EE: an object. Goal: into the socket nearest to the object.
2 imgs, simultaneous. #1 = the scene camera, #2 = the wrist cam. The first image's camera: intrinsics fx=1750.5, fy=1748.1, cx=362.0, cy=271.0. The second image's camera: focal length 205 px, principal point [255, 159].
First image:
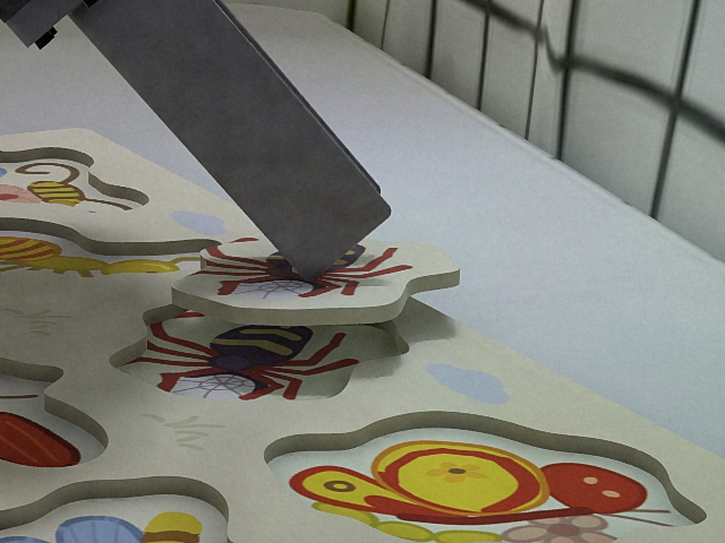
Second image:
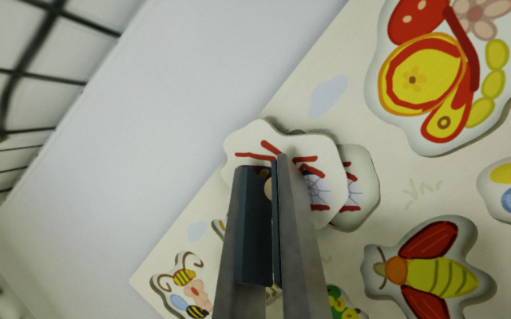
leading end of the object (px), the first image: [309, 282]
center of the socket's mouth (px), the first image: [256, 342]
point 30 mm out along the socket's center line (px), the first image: [260, 203]
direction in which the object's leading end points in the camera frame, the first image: [0.00, 0.97, 0.26]
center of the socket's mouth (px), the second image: [310, 187]
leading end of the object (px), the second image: [277, 179]
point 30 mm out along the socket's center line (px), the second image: [306, 215]
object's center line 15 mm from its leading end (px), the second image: [269, 192]
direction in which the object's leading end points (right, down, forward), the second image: [0.35, -0.31, 0.89]
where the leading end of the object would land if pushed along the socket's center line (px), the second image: [281, 173]
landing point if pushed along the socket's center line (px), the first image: [308, 321]

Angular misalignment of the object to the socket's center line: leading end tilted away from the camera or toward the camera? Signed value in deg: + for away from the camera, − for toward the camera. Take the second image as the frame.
-4

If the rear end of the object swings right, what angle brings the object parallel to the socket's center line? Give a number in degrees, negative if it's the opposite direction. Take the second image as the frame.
1

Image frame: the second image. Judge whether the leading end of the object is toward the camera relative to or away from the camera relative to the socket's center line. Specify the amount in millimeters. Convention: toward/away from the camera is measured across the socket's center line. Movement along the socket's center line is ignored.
toward, 1 mm

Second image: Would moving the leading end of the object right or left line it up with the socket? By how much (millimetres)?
right, 17 mm

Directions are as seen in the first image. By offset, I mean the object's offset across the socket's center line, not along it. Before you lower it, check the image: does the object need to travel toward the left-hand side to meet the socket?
Yes
